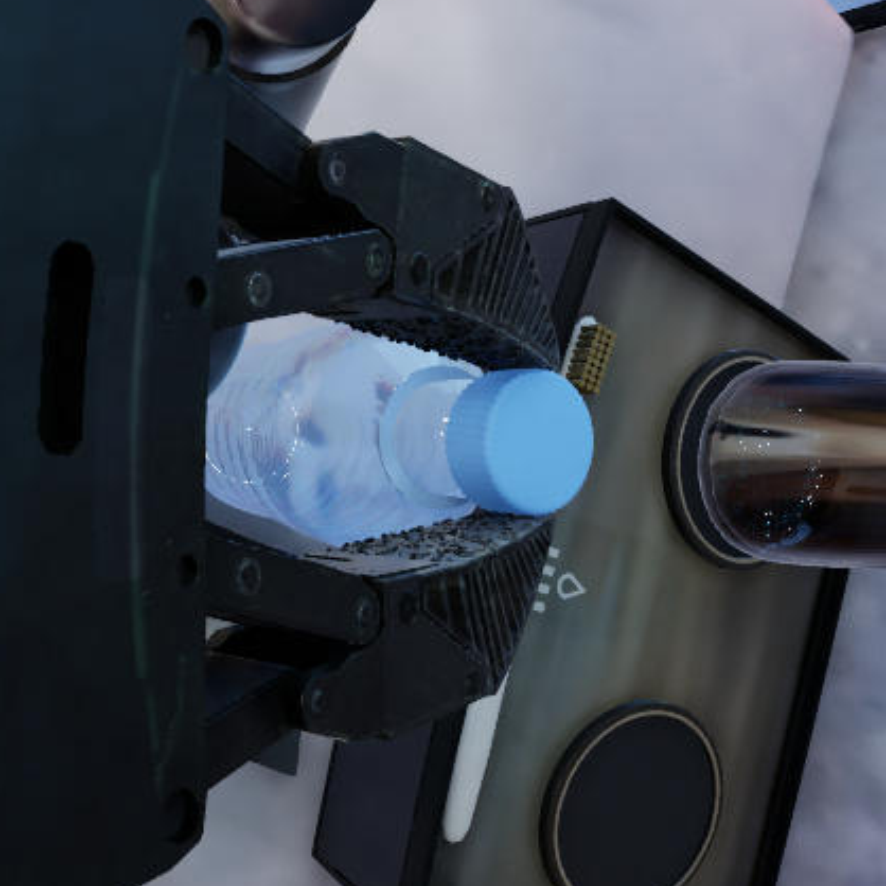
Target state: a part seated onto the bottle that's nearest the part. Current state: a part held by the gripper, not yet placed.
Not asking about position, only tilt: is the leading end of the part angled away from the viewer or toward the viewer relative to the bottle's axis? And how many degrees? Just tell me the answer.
6 degrees toward
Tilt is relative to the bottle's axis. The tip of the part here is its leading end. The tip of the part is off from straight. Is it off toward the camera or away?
toward
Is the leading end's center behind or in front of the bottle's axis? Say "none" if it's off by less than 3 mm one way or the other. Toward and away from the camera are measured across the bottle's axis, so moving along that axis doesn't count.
Behind
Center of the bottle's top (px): (466, 438)
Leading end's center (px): (501, 441)
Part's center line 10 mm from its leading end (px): (531, 442)
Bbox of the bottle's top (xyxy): [414, 378, 515, 498]
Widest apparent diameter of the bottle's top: 119 px
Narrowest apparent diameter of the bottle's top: 100 px
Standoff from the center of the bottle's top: 3.6 mm
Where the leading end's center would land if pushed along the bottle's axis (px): (493, 441)
